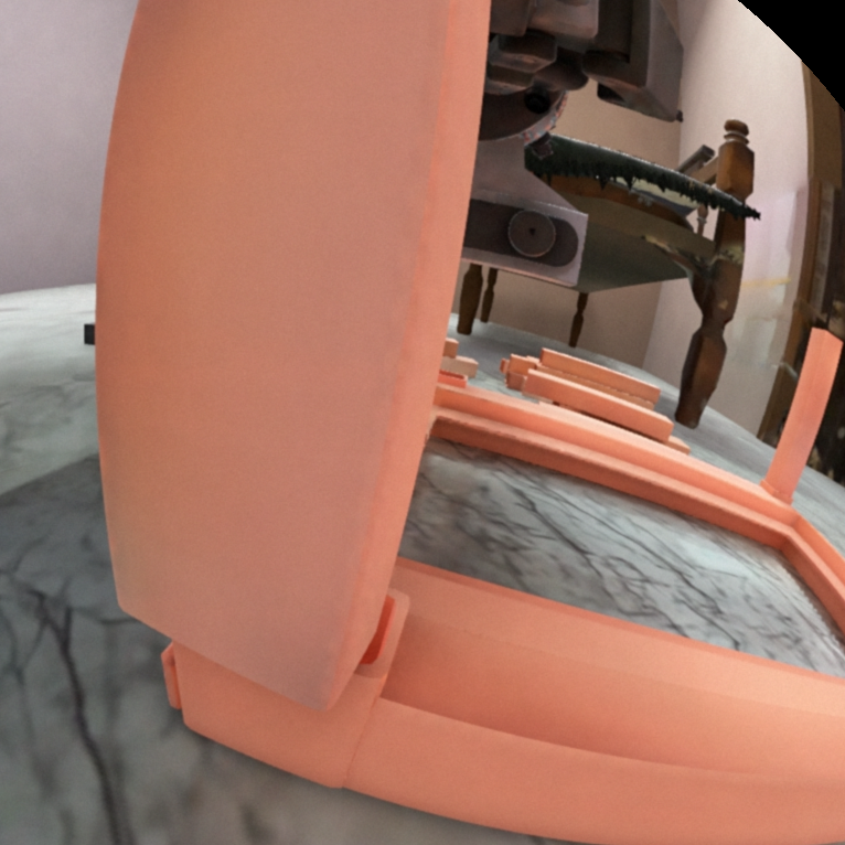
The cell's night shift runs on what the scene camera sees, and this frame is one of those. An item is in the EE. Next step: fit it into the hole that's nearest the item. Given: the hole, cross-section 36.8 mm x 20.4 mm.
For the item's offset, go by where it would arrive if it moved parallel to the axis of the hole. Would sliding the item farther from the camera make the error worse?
No
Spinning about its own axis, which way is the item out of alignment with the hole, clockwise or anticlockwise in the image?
It's out clockwise.
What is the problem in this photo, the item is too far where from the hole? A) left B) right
A
